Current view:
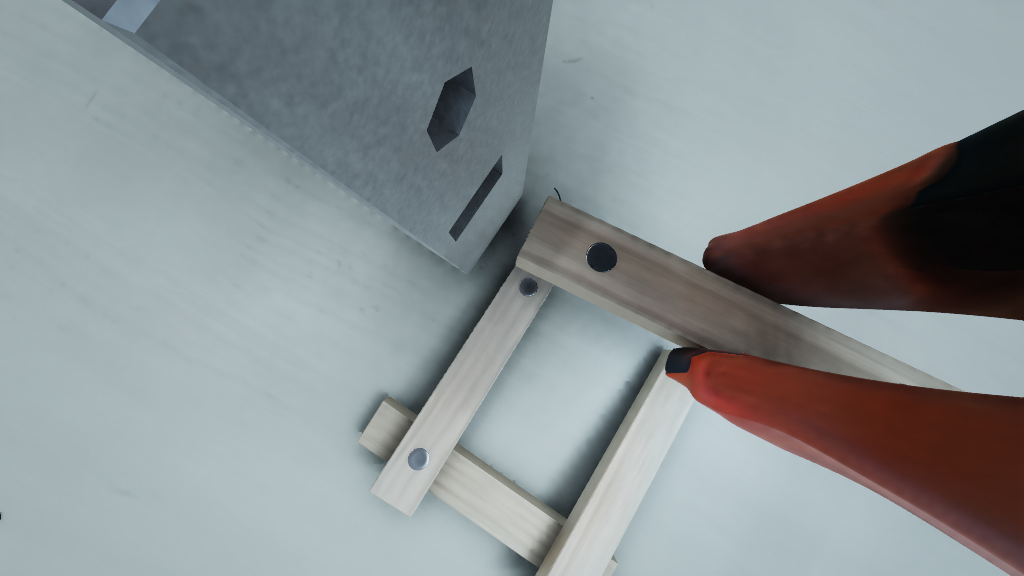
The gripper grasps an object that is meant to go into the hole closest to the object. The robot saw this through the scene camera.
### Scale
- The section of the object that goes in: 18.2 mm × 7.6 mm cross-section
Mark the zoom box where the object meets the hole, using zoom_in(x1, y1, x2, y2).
zoom_in(360, 70, 840, 550)
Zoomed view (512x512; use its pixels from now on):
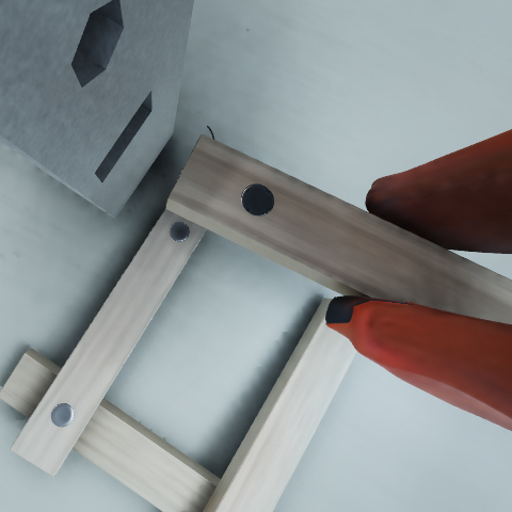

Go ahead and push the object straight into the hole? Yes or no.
No. Tilt the object's rear end 8° down in the image, pivoting on its leading end. Twist it 11° counterclockwise, as seen from its rear end. Shift the object 3 mm toward the camera. Then slide it straight in.

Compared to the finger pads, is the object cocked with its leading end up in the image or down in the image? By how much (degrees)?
0°

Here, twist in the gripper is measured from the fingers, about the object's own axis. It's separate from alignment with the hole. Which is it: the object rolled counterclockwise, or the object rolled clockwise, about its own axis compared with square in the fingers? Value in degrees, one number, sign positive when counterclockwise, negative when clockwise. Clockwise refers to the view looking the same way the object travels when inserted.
-2

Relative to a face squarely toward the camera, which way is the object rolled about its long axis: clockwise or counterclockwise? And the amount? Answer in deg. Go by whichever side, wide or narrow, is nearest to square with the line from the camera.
clockwise, 25°
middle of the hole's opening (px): [125, 139]
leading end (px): [182, 171]
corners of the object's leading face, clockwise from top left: [201, 132], [196, 148], [165, 209], [167, 198]
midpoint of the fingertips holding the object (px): [374, 265]
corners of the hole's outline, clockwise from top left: [151, 89], [152, 110], [102, 183], [94, 173]
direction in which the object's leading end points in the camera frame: [-0.90, -0.44, 0.05]
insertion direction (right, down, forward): [-0.83, -0.56, 0.01]
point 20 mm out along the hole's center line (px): [198, 188]
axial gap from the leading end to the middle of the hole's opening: 15 mm
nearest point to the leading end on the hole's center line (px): [179, 175]
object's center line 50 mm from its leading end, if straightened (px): [360, 289]
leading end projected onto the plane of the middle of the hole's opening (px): [130, 136]
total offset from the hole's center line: 3 mm
